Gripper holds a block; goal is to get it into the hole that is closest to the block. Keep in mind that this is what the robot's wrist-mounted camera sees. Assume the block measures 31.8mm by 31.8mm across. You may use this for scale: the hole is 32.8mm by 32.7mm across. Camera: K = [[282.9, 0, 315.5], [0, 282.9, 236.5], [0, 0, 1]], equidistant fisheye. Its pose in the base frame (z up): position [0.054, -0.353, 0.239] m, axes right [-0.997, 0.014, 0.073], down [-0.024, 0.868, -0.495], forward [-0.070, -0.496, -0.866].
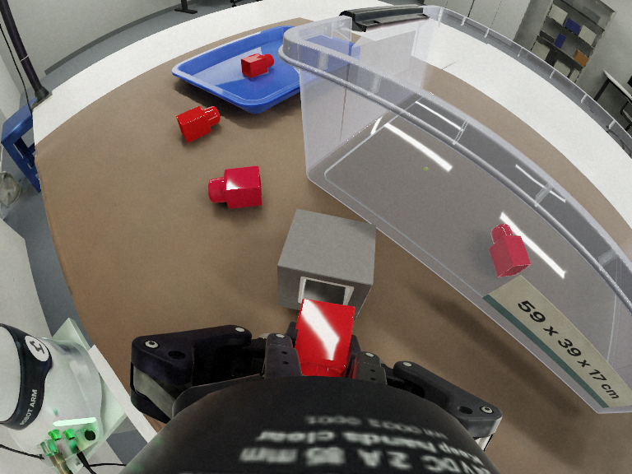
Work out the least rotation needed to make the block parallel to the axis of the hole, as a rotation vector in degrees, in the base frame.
[5, -1, 0]

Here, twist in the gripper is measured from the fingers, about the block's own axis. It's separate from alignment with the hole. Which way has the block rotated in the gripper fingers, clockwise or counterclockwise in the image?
Counterclockwise

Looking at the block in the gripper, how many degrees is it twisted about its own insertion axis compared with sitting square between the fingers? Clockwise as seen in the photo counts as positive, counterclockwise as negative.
-7°

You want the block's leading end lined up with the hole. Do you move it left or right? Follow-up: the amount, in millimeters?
Left, 4.6 mm

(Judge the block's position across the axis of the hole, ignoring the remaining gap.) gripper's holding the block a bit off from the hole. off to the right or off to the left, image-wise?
to the right

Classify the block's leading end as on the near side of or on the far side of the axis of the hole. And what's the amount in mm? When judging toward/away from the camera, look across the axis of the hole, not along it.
Near side, 15.9 mm

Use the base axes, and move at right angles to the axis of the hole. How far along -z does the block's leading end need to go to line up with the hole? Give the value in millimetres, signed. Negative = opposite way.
+15.8

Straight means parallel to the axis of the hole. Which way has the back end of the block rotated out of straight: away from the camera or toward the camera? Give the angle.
Away from the camera, 5°

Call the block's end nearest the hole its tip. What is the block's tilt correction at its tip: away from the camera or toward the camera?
The tip needs 5° away from the camera.

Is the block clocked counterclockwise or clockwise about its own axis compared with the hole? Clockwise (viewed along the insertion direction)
Counterclockwise

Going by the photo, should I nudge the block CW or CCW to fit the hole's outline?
Nudge it 6° CW.
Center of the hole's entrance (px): (324, 295)
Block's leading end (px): (327, 312)
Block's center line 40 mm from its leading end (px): (316, 373)
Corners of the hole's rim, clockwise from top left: (303, 278), (350, 288), (342, 310), (300, 301)
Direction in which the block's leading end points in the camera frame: [0.19, -0.77, 0.61]
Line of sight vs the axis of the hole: 59°

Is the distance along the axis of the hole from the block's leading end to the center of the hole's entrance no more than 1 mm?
No
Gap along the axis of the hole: 21.9 mm
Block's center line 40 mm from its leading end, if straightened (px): (316, 371)
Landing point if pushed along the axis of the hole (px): (332, 284)
